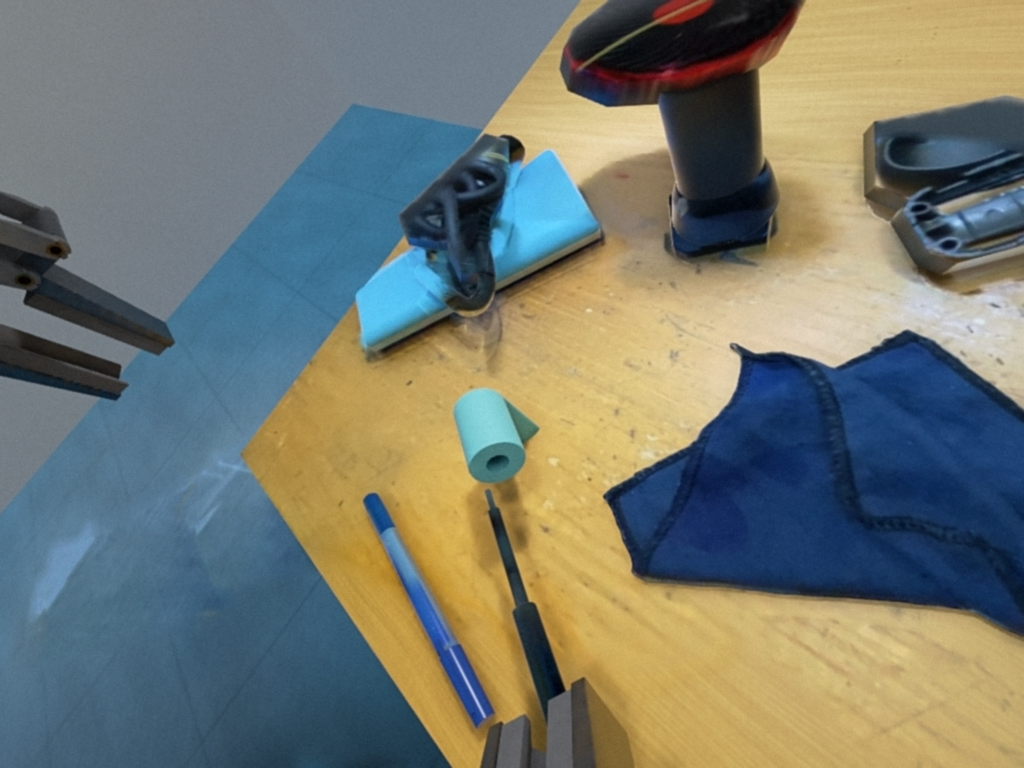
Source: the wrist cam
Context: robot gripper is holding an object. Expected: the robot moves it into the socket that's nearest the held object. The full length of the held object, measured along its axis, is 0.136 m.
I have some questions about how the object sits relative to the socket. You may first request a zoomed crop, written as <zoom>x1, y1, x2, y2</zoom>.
<zoom>420, 420, 550, 550</zoom>
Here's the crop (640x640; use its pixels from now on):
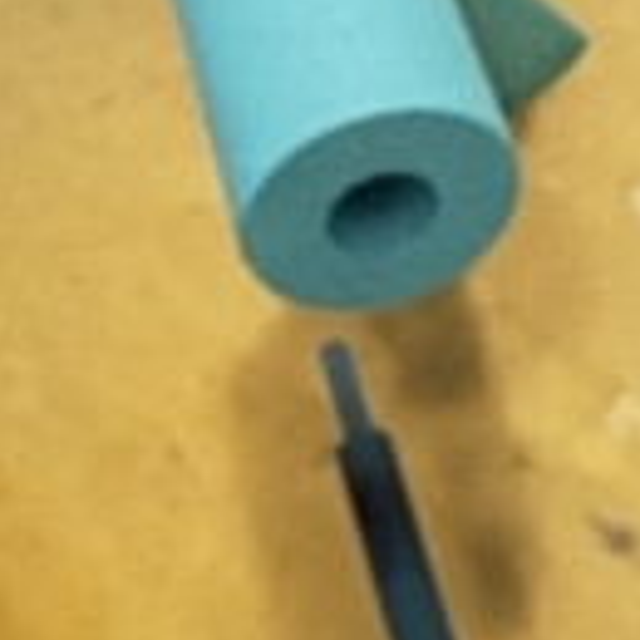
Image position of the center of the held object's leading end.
(332, 349)
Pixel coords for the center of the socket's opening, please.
(382, 213)
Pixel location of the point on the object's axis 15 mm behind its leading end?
(385, 511)
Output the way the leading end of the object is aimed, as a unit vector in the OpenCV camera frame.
[-0.30, -0.66, 0.69]
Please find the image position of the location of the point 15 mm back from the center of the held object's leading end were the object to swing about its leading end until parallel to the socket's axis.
(378, 503)
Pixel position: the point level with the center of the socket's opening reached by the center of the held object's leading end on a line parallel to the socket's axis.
(321, 311)
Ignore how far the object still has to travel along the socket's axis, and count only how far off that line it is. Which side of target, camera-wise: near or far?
Far.
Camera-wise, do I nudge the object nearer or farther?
nearer
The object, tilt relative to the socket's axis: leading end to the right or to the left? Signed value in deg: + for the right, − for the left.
-1.1
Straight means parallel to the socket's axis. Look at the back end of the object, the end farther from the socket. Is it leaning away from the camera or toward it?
Away
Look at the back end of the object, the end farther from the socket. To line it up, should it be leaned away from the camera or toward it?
Toward it
